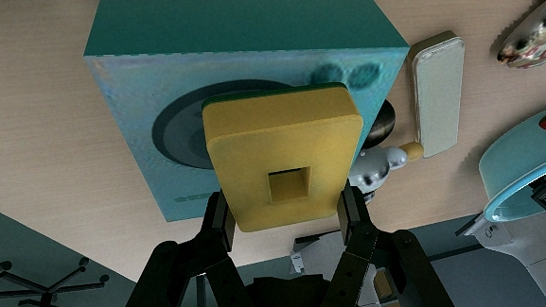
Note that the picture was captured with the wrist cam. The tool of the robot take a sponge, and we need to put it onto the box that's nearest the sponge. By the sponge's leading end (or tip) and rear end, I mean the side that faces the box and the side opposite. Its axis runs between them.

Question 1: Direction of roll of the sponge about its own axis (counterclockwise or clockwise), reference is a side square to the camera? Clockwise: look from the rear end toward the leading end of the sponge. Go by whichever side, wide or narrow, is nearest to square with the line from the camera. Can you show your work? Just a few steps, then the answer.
Across its leading end, its midline runs from [222, 163] to [336, 145]
Square to the camera, that would run from [223, 166] to [336, 142]
So it's rolled about 5° clockwise
So: Clockwise

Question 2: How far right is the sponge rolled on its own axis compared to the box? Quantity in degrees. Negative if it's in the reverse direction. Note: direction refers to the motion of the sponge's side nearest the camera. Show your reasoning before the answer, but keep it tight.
Across its leading end, its midline runs from [222, 163] to [336, 145]
Matched to the box, that would run from [221, 159] to [335, 149]
So it's rolled about 6° left
So: -6

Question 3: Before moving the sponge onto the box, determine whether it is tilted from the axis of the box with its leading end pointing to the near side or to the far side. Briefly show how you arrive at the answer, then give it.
If it were straight, the sponge would be seen about 53° from end-on
It's seen about 55° from end-on
Its rear end leans 55 - 53 = 2° to the far side, so its leading end points to the near side
So: Near side

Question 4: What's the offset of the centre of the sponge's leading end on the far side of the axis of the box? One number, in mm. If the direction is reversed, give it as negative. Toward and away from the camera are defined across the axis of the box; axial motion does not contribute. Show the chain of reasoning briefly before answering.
Leading end at [280, 154], box at [262, 153]
Gap along the axis ≈ 18.5 mm
Pushed straight on, it lands at [274, 130]
Its miss has a component of 19.5 px to the near side
Scale that way ≈ 1.01 px/mm
Offset = 19.5 / 1.01 = 19.3 mm
So: -19.3

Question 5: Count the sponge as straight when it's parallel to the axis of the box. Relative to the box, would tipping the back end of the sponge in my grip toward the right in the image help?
Yes

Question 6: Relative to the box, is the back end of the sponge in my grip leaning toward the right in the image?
No

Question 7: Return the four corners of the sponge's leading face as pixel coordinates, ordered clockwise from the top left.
[197, 97], [350, 77], [327, 186], [236, 202]

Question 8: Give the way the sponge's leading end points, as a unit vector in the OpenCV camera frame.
[-0.22, -0.83, 0.52]

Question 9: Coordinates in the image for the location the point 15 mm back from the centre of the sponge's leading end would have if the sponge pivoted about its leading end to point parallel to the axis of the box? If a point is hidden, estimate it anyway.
[286, 175]

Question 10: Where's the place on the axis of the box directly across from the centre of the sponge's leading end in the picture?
[267, 176]
